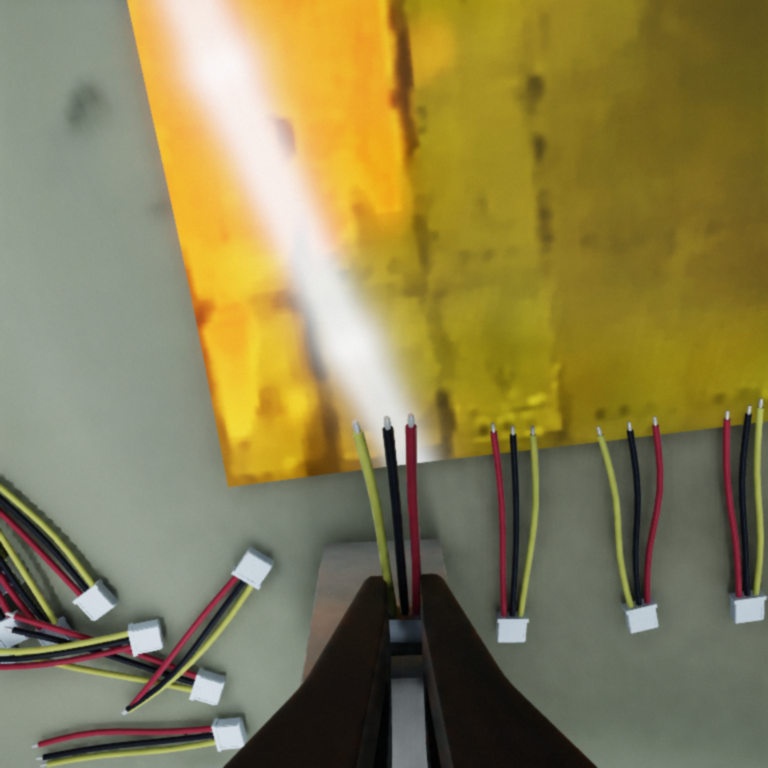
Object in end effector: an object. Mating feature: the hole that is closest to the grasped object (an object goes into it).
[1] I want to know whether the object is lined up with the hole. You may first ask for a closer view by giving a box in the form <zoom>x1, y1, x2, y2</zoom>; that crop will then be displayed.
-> <zoom>250, 400, 570, 720</zoom>
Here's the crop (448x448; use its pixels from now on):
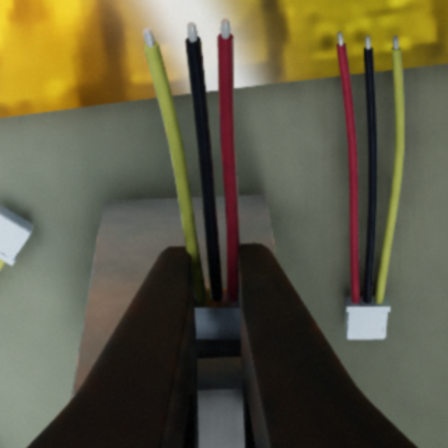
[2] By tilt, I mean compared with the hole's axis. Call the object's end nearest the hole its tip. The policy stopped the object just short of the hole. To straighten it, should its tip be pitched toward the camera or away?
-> Its tip should be pitched toward the camera.
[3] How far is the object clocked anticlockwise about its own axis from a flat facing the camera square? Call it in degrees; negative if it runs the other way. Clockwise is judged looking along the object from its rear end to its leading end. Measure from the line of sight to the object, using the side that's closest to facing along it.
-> -3
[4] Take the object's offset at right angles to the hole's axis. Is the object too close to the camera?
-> Yes.
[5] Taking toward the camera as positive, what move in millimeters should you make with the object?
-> -2 mm
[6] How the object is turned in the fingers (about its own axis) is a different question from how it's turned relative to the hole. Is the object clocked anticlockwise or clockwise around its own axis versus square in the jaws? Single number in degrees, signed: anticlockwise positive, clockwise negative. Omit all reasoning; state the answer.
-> -2
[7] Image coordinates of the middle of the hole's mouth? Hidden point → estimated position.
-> [219, 345]
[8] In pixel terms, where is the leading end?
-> [218, 331]
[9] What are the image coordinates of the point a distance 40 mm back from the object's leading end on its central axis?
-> [207, 71]
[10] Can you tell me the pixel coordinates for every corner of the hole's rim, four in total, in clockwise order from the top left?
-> [182, 334], [255, 332], [258, 356], [182, 359]
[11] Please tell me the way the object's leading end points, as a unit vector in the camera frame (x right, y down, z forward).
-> [0.04, 0.80, 0.59]
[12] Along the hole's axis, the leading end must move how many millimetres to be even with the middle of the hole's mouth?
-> 3 mm
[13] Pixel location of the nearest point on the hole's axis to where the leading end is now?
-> [218, 321]
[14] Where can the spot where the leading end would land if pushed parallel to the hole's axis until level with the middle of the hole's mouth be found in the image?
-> [219, 355]
